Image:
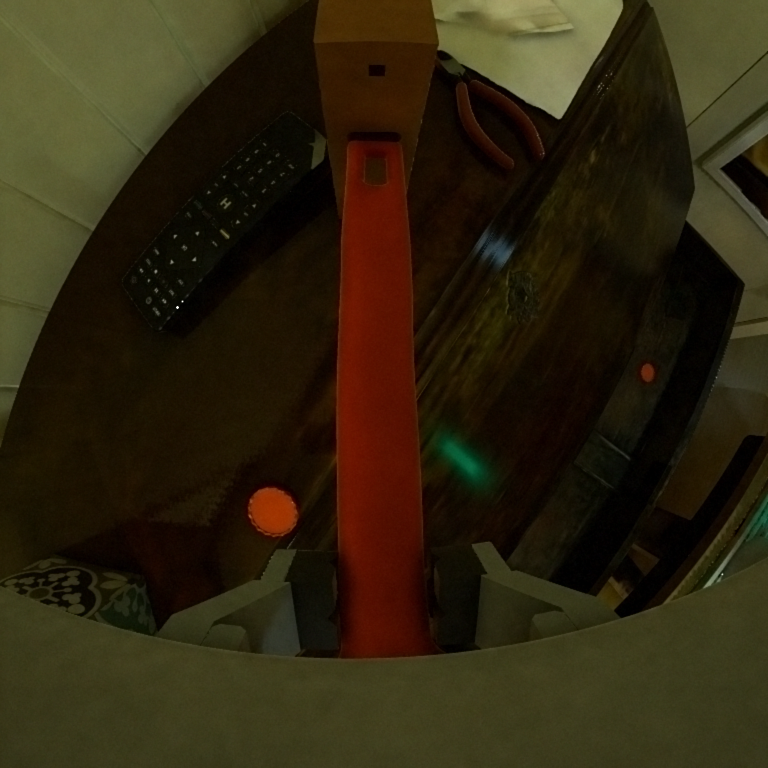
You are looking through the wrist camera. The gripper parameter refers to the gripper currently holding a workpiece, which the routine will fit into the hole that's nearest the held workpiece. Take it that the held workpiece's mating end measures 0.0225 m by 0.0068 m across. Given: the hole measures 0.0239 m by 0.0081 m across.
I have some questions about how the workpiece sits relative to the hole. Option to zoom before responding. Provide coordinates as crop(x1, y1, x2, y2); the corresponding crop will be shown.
crop(240, 90, 510, 360)
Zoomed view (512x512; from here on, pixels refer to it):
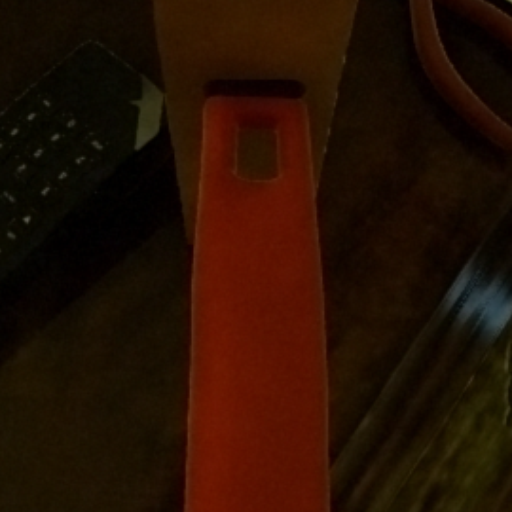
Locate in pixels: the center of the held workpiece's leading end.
[255, 104]
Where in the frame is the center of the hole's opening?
[254, 89]
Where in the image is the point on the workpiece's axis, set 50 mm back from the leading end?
[259, 251]
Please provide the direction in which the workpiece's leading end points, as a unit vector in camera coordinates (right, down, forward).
[-0.03, -0.92, 0.40]
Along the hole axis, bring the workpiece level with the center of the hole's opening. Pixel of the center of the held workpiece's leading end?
[255, 78]
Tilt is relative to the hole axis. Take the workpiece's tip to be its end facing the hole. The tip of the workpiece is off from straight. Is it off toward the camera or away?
away
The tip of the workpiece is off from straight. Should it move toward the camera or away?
toward
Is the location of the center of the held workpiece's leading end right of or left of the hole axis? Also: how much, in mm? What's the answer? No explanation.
right, 0.2 mm
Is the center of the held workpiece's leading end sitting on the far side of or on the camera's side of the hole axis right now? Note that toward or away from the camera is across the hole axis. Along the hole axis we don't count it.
camera's side
